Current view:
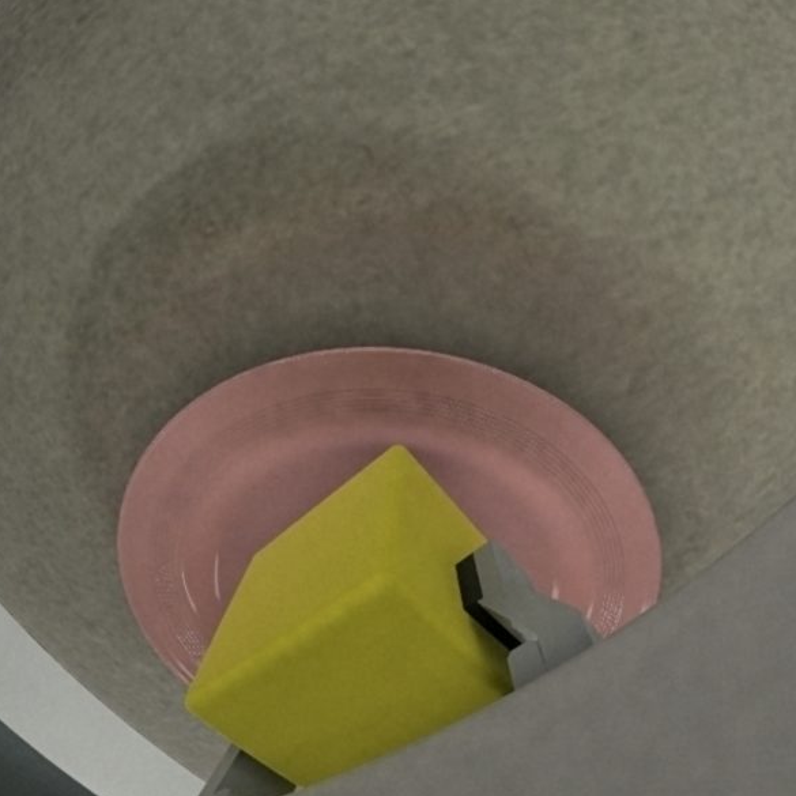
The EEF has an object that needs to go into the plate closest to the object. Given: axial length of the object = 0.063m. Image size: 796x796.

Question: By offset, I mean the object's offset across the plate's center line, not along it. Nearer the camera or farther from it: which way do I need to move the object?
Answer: Farther from it.
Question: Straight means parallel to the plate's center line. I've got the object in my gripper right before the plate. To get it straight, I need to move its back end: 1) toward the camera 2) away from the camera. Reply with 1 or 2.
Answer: 2
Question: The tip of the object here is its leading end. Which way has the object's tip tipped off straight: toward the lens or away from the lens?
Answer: Away from the lens, by 6.0°.
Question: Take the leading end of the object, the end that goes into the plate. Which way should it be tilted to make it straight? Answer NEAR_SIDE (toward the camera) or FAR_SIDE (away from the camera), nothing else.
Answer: NEAR_SIDE
